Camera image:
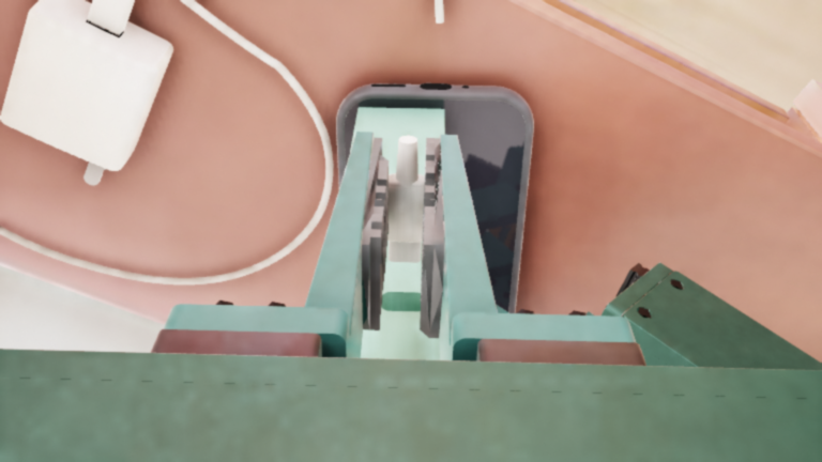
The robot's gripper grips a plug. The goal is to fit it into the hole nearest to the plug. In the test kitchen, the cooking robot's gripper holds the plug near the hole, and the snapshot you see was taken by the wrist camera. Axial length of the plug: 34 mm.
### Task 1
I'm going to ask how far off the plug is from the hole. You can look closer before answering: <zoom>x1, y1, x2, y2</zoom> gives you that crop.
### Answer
<zoom>260, 100, 560, 400</zoom>
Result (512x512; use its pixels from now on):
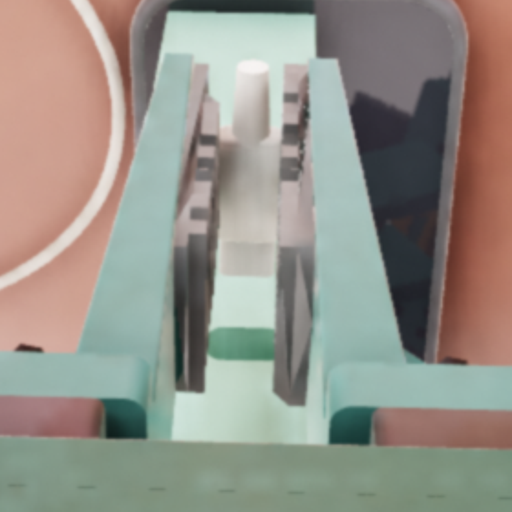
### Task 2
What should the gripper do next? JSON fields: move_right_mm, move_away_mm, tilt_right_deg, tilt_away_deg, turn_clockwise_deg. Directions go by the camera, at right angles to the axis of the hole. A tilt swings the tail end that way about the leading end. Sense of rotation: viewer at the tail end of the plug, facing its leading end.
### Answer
{"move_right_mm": -0.1, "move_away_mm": 8.5, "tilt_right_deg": -1, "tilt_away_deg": -3, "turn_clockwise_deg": 0}
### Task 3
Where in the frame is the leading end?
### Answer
[246, 273]
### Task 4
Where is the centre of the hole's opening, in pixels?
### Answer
[245, 343]
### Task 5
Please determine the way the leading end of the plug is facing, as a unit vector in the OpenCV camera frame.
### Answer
[-0.03, 0.85, 0.53]
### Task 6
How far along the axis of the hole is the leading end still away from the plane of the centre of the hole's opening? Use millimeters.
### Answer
21.1 mm
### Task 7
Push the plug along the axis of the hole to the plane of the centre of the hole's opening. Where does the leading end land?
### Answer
[246, 378]
